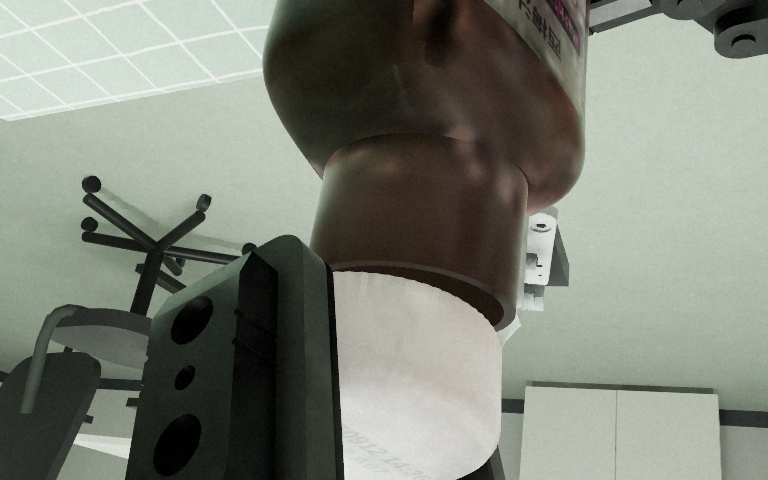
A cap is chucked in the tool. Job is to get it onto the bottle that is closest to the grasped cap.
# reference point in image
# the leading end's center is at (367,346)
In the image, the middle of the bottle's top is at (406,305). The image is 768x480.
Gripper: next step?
Swing the cap's rear end 2.6° to the left and 13.0° away from the viewer, pivoting on its leading end. Shift the cap 5.1 mm to the right. Then guide it straight on.
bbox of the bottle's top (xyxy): [301, 261, 513, 339]
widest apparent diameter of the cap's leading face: 267 px
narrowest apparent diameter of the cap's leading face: 131 px
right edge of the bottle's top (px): (514,321)
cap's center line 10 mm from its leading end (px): (360,405)
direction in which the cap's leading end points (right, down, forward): [0.09, -0.79, 0.60]
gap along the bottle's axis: 7.5 mm
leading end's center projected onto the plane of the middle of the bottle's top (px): (374,301)
